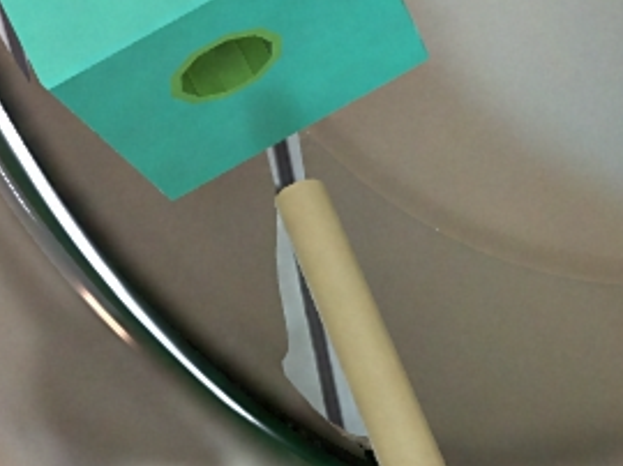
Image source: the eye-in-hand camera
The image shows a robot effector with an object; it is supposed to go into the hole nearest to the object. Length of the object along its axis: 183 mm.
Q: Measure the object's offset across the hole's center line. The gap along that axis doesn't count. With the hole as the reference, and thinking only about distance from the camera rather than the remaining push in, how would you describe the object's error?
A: Further from the camera than the target

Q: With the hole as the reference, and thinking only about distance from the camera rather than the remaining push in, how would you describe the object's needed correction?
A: Closer to the camera

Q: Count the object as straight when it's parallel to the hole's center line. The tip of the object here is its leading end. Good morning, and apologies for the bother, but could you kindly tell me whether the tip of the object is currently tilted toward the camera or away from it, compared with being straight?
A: Away

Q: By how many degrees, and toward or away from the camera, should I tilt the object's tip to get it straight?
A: 6 degrees, toward the camera.

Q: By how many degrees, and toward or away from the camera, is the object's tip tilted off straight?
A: 6 degrees, away from the camera.

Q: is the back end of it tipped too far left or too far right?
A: left

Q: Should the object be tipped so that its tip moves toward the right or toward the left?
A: Its tip should move toward the left.
